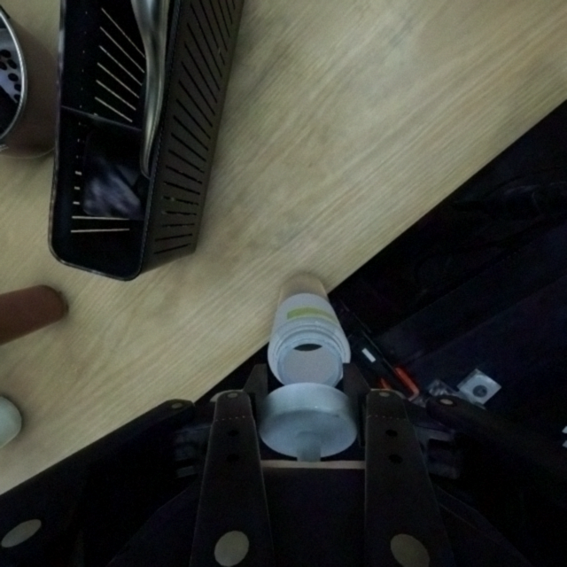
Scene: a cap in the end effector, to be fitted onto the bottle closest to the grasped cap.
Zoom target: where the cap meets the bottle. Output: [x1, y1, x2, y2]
[190, 320, 400, 530]
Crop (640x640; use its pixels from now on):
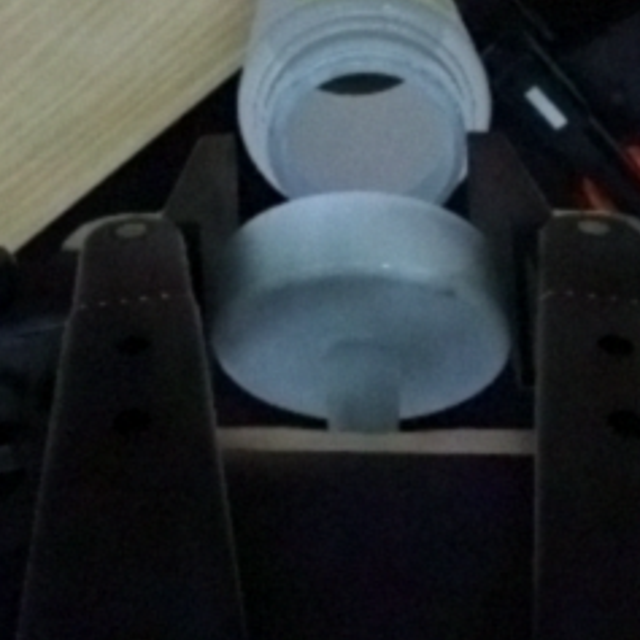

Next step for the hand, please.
Tilt the cap's back end 20° closer to the camera, pivoting on its leading end. Move the cap 3.2 mm right and 4.3 mm closer to the camera. Then push it straight on.
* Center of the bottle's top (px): (367, 152)
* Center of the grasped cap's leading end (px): (357, 277)
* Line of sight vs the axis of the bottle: 32°
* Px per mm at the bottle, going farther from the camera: 5.2
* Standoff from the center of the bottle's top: 25.1 mm
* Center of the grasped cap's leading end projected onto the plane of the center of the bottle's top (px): (350, 175)
